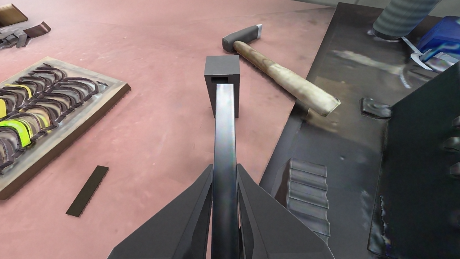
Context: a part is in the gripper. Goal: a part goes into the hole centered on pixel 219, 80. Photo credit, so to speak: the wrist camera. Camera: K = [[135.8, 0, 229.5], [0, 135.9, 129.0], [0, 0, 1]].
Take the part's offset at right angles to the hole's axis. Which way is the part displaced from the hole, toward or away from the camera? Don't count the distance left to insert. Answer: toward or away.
toward
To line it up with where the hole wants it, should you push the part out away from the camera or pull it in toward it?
Push out
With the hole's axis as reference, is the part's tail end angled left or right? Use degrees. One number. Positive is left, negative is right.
-1
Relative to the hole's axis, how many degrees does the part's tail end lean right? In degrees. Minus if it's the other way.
1
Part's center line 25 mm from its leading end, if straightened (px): [225, 102]
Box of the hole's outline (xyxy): [210, 76, 228, 83]
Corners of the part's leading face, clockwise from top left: [216, 83], [234, 83], [233, 88], [217, 88]
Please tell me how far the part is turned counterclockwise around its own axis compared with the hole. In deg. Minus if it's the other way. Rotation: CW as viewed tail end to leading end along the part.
-2
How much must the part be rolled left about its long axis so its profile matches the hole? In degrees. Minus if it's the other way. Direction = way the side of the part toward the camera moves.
2
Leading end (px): [225, 85]
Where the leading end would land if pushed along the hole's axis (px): [225, 77]
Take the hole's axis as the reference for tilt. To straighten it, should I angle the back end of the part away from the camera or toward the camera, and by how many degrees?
Toward the camera, 6 degrees
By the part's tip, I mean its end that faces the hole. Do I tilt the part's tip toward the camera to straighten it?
No.
